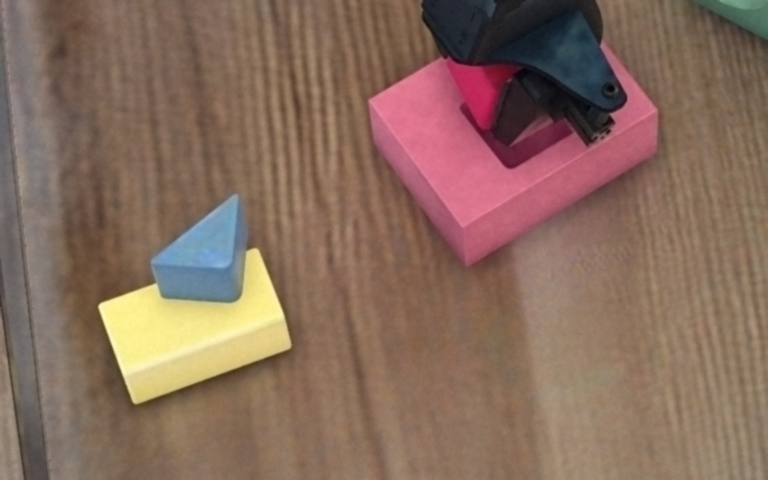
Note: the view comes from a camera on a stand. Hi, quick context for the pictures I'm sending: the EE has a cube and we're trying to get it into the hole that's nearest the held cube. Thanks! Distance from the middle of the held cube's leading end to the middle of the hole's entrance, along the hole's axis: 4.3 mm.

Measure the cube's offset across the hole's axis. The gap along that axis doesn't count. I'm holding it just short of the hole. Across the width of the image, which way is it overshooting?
To the left.
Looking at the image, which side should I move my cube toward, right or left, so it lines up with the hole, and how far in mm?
Right, 6.8 mm
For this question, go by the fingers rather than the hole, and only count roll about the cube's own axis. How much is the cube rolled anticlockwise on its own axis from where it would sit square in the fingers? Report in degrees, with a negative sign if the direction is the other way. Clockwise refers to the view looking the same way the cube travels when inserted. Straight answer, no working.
-10
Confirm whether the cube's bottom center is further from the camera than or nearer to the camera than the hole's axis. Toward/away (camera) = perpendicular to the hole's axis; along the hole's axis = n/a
Further
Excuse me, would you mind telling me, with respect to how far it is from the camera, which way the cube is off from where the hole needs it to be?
Too far from the camera
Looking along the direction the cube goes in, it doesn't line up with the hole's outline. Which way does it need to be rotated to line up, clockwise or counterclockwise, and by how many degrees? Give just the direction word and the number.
counterclockwise 7
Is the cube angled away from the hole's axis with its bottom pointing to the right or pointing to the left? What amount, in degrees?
12 degrees left
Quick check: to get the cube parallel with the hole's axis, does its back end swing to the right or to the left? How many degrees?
12 degrees left
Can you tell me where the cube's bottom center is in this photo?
(500, 84)
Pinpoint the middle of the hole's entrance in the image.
(521, 116)
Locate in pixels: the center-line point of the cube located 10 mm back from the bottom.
(505, 71)
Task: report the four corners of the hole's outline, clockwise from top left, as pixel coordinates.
(457, 106), (535, 60), (585, 125), (507, 172)
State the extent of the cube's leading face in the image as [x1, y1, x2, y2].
[444, 36, 556, 133]
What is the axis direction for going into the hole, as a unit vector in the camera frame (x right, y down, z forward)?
[0.06, 0.44, 0.90]
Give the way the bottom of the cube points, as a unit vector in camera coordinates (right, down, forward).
[-0.14, 0.41, 0.90]
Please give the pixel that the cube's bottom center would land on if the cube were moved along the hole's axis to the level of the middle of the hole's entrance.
(500, 90)
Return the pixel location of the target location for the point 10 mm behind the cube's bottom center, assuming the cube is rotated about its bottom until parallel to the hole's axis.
(499, 70)
